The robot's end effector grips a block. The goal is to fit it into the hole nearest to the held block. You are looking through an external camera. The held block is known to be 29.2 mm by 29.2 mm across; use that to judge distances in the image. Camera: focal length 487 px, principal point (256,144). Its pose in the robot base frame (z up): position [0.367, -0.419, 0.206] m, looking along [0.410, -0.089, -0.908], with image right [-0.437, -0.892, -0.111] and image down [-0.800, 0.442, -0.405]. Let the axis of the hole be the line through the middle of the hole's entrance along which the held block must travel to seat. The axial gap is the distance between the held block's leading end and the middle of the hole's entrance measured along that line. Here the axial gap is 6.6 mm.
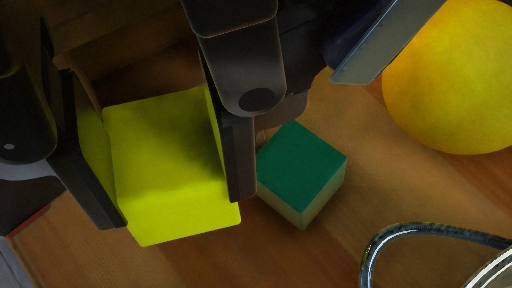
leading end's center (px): (167,125)
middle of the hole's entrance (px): (146,68)
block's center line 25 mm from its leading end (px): (180,202)
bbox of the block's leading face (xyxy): [100, 82, 222, 161]
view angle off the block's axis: 55 degrees
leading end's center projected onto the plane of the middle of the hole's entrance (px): (159,107)
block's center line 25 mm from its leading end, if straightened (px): (201,198)
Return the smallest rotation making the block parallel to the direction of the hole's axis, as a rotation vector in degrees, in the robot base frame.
[0, -6, 12]
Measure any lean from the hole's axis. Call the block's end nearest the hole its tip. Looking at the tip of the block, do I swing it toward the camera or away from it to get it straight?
Toward
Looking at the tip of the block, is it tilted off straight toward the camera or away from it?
Away
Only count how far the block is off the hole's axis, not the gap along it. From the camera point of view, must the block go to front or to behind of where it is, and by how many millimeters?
To front, 19.3 mm
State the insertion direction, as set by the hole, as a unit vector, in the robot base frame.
[1.00, 0.00, 0.00]
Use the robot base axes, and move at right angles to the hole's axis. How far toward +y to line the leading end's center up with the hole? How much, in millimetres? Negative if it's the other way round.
-2.3
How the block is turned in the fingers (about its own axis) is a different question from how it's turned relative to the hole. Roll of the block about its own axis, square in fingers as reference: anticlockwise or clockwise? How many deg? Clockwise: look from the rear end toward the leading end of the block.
anticlockwise, 1 degree
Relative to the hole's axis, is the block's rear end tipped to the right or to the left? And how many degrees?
left, 12 degrees
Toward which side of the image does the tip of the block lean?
Right
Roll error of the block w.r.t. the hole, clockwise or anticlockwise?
clockwise
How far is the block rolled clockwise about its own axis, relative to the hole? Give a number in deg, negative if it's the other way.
5
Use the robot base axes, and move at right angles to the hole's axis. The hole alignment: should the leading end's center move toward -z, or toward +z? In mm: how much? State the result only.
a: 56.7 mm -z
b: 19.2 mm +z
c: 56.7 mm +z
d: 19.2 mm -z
b
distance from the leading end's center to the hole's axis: 19.4 mm
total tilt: 13 degrees
